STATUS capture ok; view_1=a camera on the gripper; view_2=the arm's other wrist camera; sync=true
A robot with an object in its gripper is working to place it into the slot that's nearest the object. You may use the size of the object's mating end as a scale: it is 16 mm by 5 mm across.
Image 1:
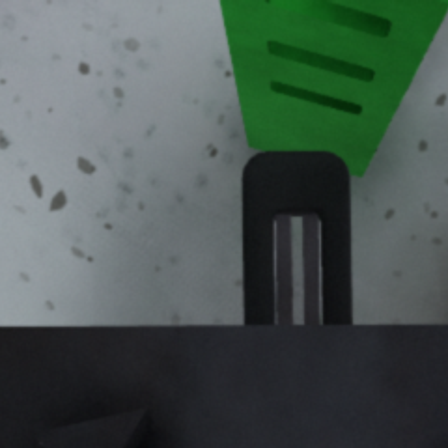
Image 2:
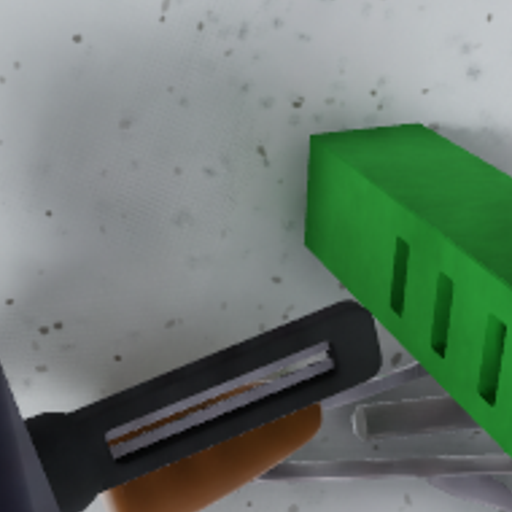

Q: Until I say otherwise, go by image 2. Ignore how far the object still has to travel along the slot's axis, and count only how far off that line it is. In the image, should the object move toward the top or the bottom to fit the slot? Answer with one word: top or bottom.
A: top

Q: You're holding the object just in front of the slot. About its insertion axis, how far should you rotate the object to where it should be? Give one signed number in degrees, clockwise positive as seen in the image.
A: +4°

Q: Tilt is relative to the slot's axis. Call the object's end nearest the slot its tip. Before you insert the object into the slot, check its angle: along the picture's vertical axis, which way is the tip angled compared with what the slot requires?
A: Up

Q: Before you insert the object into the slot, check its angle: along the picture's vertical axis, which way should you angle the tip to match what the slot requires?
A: Down

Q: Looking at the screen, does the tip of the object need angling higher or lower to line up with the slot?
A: Lower

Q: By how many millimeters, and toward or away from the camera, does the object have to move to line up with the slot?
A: 3.2 mm away from the camera.

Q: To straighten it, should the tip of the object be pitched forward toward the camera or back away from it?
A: The tip should be pitched back away from the camera.

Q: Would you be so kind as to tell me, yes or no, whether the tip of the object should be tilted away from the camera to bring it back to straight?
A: Yes

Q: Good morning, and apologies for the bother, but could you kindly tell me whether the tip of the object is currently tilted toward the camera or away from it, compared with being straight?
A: Toward
